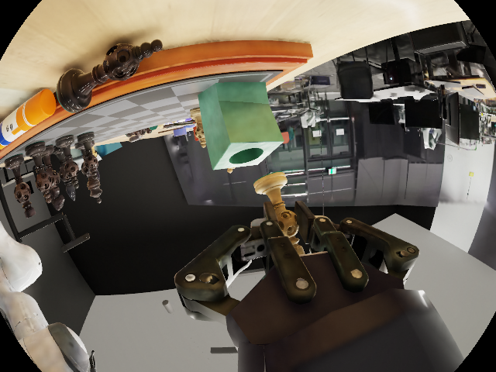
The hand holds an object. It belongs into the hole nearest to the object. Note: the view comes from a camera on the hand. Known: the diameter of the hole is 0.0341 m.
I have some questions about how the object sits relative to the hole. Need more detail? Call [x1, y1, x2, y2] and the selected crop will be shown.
[170, 100, 350, 280]
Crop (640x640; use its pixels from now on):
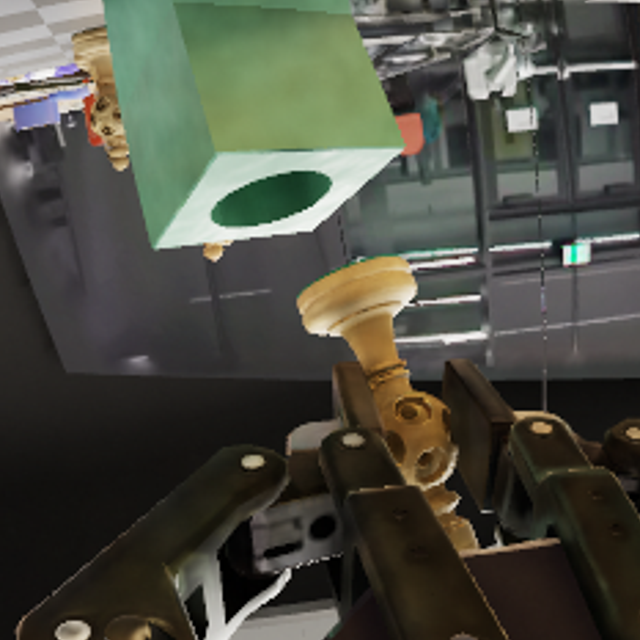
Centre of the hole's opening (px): [271, 201]
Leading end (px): [351, 278]
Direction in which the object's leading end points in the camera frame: [-0.30, -0.92, 0.26]
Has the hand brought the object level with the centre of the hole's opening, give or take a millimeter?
No
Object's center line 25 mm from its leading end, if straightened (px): [381, 372]
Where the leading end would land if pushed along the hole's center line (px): [319, 184]
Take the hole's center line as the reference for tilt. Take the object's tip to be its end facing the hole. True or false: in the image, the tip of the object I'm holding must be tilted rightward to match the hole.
True
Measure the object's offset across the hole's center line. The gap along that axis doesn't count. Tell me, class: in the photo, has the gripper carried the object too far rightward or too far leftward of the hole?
It has carried it too far rightward.
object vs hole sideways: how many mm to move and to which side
13.6 mm, left
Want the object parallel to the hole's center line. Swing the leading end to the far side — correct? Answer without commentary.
No
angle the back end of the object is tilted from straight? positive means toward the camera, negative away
+3°
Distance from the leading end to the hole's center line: 13.7 mm
